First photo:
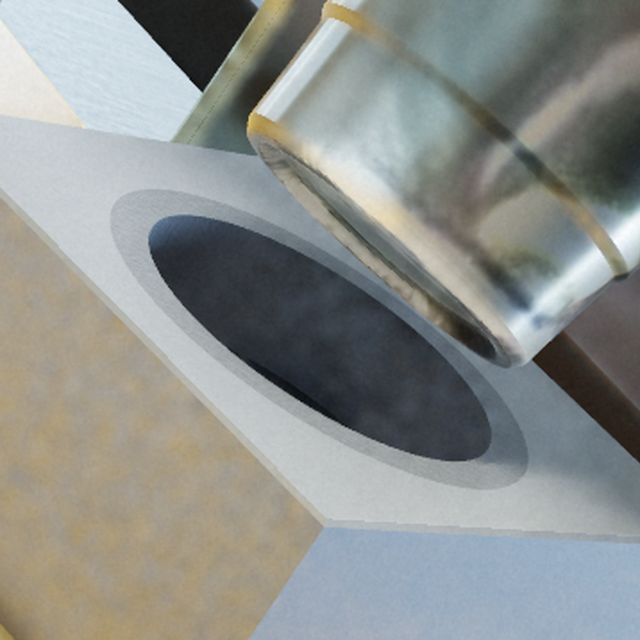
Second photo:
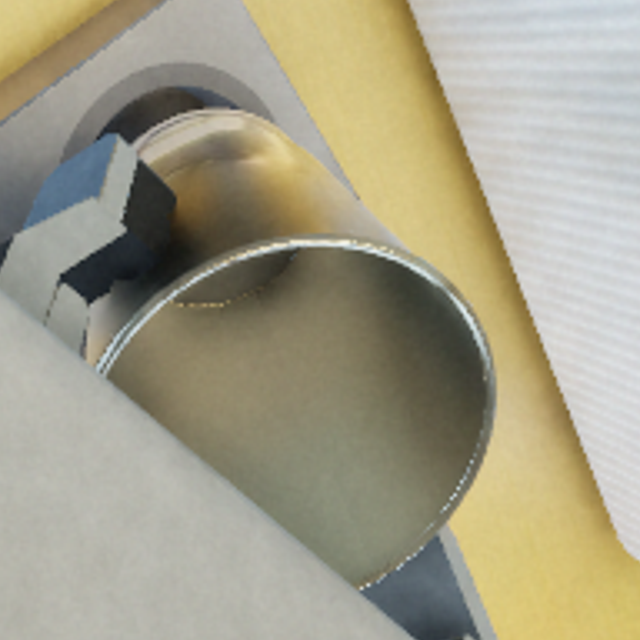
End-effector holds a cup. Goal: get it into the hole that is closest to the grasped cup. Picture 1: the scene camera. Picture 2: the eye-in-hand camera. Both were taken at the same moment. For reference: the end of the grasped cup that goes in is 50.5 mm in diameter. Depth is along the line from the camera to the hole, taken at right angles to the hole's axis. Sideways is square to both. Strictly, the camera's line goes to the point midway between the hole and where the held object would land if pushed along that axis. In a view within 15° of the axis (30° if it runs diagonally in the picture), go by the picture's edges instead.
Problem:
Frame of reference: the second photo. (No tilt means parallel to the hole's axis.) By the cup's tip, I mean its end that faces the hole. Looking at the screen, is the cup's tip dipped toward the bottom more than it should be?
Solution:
No

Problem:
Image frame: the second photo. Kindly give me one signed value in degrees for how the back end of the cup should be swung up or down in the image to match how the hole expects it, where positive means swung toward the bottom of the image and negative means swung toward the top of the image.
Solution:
-23°

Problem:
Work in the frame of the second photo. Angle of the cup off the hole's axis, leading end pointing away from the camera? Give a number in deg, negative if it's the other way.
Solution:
+11
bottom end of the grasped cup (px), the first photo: [377, 251]
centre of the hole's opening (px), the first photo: [321, 336]
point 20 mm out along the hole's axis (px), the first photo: [403, 212]
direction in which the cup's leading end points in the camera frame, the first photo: [-0.66, 0.74, -0.12]
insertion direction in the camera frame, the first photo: [-0.53, 0.79, 0.30]
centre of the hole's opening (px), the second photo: [181, 195]
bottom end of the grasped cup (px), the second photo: [208, 206]
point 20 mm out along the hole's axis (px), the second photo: [222, 207]
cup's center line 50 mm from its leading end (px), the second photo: [260, 345]
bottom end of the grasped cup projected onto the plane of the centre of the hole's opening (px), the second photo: [180, 197]
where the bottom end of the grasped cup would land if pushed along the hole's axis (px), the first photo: [321, 334]
